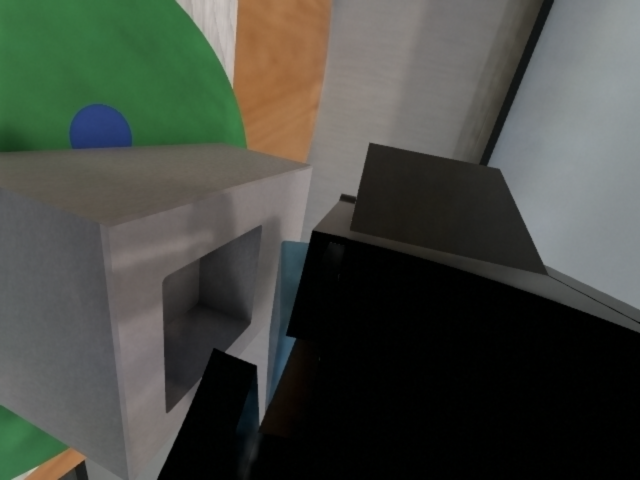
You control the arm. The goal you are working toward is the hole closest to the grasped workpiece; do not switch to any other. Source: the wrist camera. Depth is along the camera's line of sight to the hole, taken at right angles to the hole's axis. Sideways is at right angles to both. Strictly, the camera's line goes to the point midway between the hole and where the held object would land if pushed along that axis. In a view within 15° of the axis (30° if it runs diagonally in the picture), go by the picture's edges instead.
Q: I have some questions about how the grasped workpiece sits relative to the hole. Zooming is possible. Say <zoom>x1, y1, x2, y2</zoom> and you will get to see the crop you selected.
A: <zoom>120, 180, 420, 480</zoom>
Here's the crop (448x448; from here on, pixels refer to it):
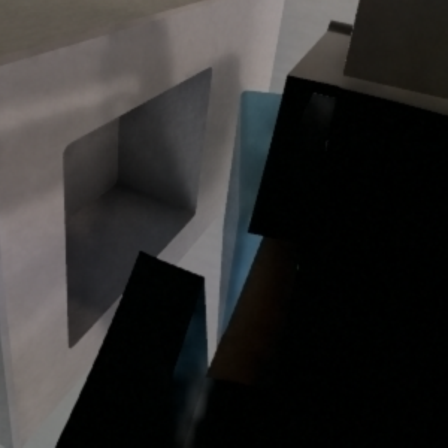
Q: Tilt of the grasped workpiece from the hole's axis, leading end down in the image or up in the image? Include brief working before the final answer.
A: Leading end at (228, 222)
10 mm back along its center line: (294, 225)
If it were straight, that would be at (291, 246)
The difference has a component of 21.8 px up in the image
At about 7.1 px/mm, that's 21.8 / 7.1 = 3.1 mm
Its back end leans asin(3.1 / 10) = 18° that way, so its leading end points down in the image
So: down
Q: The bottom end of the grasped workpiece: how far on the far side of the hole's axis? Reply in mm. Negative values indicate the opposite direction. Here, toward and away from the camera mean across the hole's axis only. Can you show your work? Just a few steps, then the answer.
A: Leading end at (228, 222), hole at (149, 191)
Gap along the axis ≈ 11.7 mm
Pushed straight in, it lands at (161, 194)
Its miss has a component of 12.0 px away from the camera
Scale that way ≈ 2.94 px/mm
Offset = 12.0 / 2.94 = 4.1 mm
So: 4.1
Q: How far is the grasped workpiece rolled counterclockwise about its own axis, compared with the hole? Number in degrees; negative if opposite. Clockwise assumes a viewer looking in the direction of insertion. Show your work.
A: Across its leading end, its midline runs from (219, 291) to (240, 137)
Matched to the hole, that would run from (218, 295) to (240, 134)
So it's rolled about 3° counterclockwise
So: 3
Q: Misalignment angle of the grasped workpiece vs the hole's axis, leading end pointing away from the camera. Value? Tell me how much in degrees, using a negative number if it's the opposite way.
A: -19
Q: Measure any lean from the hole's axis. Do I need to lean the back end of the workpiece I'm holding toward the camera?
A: Yes.
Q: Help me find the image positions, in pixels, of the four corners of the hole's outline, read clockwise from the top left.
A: (62, 147), (213, 65), (195, 214), (68, 352)
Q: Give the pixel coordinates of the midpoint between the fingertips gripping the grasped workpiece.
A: (353, 189)
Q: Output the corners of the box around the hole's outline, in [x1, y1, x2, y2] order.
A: [62, 65, 213, 352]
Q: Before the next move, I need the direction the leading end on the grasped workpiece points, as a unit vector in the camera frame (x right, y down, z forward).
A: [-0.98, -0.11, -0.18]
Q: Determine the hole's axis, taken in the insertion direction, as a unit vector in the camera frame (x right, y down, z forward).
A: [-0.93, -0.29, 0.23]
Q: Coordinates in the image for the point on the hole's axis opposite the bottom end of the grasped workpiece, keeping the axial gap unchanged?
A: (220, 220)
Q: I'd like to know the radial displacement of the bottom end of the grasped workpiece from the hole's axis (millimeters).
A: 4.1 mm
